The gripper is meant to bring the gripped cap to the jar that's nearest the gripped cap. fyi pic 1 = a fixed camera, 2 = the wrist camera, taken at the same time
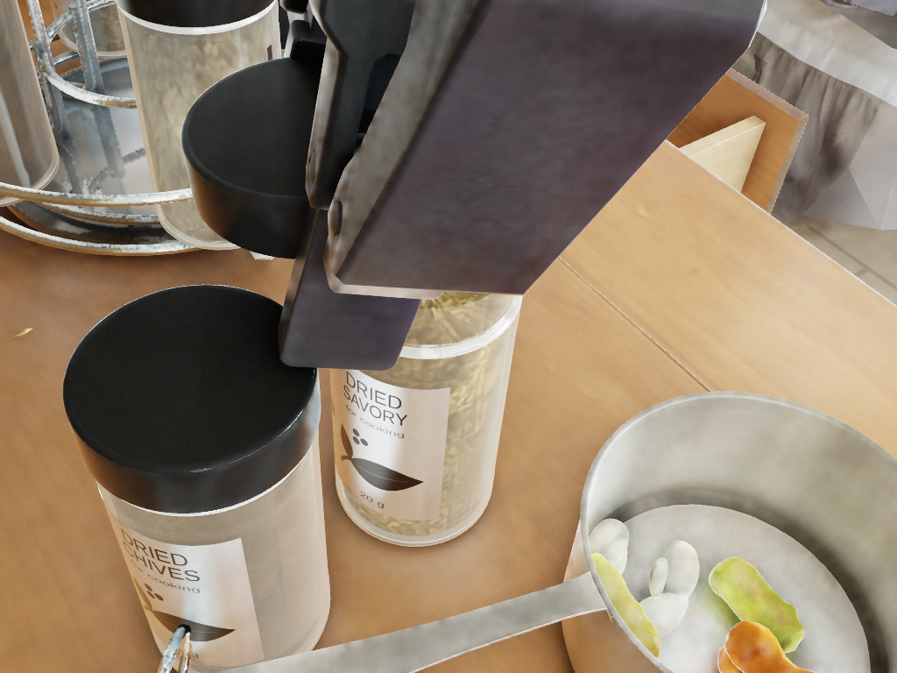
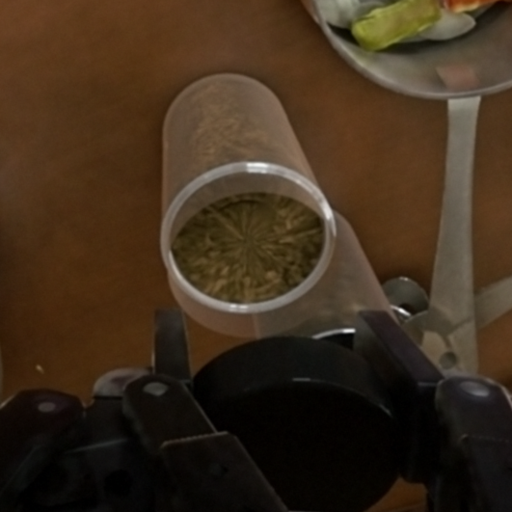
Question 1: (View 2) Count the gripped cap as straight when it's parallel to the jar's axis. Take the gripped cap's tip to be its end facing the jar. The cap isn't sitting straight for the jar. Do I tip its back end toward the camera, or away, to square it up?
Toward
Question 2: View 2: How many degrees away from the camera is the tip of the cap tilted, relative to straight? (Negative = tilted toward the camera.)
-2°
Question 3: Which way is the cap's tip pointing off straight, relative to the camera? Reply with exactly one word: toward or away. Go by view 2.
toward
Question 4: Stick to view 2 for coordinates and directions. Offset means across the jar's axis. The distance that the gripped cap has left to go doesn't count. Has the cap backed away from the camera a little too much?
Yes
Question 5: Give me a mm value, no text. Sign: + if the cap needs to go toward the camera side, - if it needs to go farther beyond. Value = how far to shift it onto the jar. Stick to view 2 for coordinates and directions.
23.2
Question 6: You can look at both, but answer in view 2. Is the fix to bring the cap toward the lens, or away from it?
Toward the lens, 23.2 mm.
